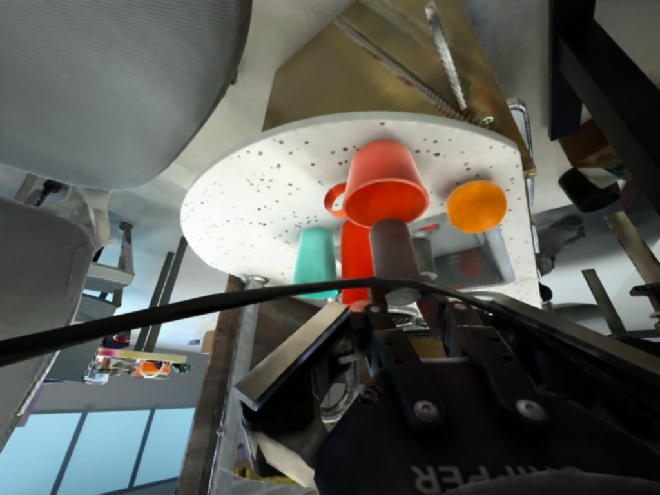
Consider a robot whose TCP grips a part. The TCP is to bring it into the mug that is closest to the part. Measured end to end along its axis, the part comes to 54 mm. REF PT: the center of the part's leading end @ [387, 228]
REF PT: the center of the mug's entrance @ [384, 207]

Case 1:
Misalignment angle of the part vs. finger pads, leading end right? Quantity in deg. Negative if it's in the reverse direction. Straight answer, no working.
-1
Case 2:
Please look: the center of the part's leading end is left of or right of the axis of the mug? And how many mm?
right, 1.1 mm
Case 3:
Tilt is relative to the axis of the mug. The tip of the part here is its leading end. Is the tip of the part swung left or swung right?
It's swung left.
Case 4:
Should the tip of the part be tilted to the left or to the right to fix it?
The tip should be tilted to the right.
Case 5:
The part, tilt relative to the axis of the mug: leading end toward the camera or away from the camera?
away
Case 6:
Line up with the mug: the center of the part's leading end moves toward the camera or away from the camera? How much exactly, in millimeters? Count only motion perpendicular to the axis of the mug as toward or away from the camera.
toward, 12.4 mm
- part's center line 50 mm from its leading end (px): [400, 291]
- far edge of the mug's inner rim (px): [386, 227]
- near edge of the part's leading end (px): [386, 216]
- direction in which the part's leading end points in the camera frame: [-0.02, -0.79, 0.61]
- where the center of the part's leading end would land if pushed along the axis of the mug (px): [386, 217]
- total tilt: 10°
